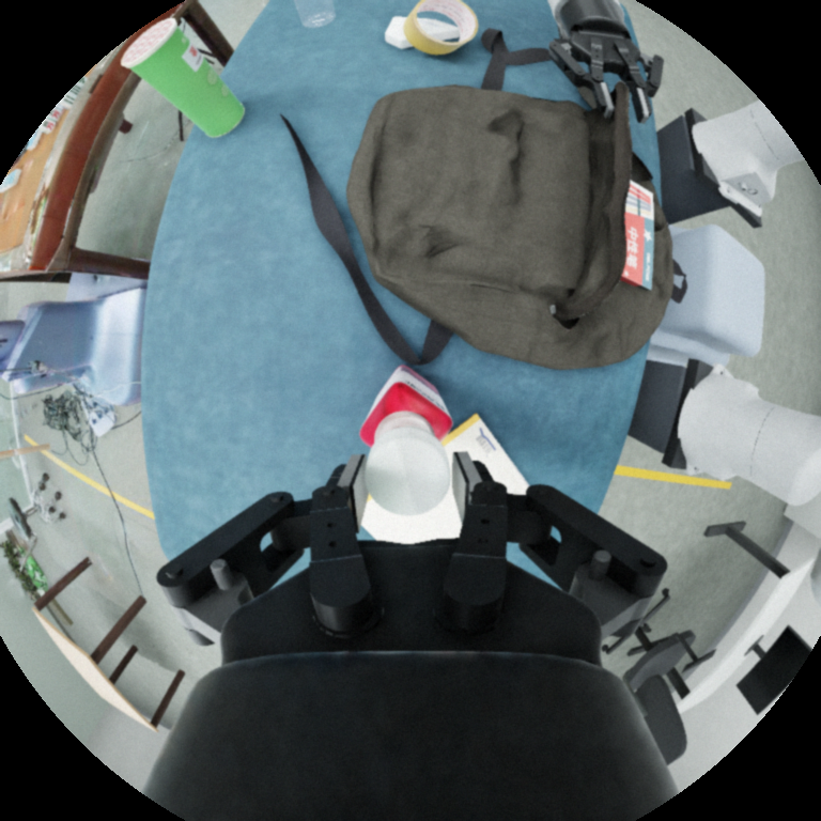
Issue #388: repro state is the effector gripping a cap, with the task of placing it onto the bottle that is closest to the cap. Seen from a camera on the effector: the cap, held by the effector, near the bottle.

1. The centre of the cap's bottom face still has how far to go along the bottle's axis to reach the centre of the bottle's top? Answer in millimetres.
30.6 mm
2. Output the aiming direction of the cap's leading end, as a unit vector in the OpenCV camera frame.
[0.00, -0.23, 0.97]
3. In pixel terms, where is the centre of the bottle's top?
[404, 451]
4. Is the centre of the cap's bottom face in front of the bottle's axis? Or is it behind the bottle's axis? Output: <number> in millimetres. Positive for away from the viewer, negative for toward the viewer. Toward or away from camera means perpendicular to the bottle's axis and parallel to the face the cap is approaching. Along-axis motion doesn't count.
-4.7
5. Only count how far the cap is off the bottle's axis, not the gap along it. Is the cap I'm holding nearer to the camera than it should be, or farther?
It's nearer than it should be.
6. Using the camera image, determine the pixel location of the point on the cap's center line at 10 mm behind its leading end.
[408, 472]
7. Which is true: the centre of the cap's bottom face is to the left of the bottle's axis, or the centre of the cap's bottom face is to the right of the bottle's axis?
right
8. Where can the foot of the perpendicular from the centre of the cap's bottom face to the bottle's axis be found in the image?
[404, 472]
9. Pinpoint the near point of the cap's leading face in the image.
[408, 425]
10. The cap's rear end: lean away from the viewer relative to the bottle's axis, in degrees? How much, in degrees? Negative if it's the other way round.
-0.4
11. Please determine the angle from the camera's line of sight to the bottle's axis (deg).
20.8
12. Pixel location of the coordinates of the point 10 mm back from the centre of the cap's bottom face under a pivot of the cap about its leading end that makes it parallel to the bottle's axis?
[408, 472]
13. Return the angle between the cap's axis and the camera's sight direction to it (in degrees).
22.7
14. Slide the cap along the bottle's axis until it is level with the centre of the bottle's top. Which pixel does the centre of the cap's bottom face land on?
[408, 444]
